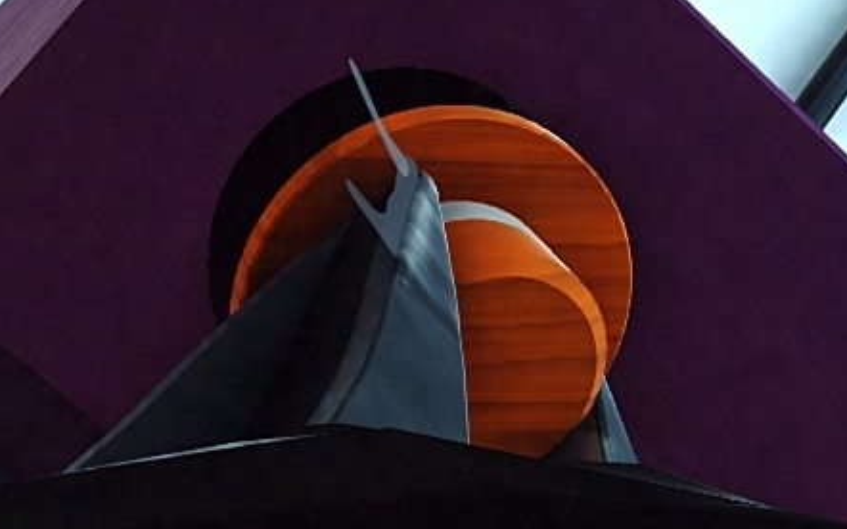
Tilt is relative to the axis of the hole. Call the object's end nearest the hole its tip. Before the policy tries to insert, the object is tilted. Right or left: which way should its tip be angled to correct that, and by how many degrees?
Right, 8 degrees
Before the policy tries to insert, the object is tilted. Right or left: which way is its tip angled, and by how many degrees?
Left, 8 degrees
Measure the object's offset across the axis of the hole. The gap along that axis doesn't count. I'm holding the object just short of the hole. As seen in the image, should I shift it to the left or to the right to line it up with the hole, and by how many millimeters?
To the right, 0.9 mm
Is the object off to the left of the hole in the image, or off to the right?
It's off to the left.
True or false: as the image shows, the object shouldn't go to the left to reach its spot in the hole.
True
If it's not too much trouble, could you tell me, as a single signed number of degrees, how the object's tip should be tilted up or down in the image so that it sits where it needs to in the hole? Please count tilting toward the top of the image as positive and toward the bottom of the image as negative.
-12°
